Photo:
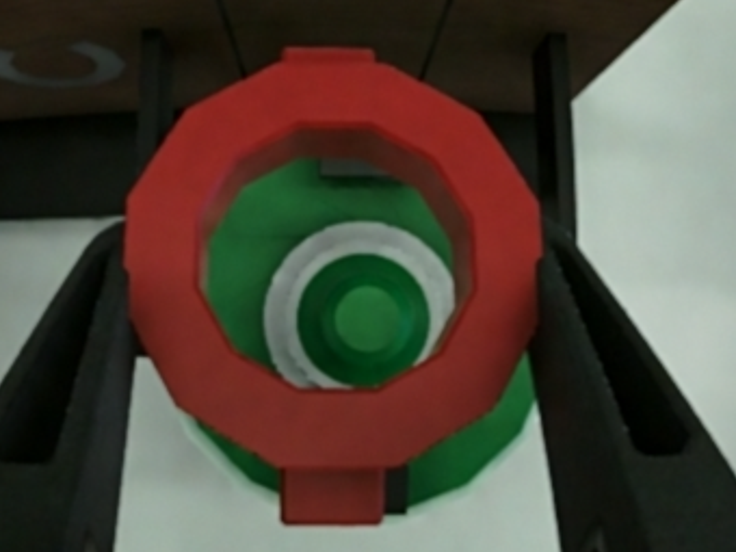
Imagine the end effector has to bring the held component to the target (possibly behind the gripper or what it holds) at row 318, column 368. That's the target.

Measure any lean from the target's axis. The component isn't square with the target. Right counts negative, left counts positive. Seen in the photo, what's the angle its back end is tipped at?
-3°
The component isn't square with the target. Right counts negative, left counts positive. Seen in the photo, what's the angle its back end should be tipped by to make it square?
3°
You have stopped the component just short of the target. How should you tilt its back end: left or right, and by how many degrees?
Left, 3°
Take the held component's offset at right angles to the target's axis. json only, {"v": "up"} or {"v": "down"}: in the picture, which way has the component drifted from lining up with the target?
{"v": "up"}
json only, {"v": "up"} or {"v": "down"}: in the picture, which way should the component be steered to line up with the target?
{"v": "down"}
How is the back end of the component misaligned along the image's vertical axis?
Tilted up
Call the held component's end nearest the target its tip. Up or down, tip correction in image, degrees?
Up 10°
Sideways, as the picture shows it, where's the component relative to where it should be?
Too far left
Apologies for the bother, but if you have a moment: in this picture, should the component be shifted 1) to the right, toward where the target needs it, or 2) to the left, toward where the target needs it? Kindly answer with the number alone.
1
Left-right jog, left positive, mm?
-8.2 mm
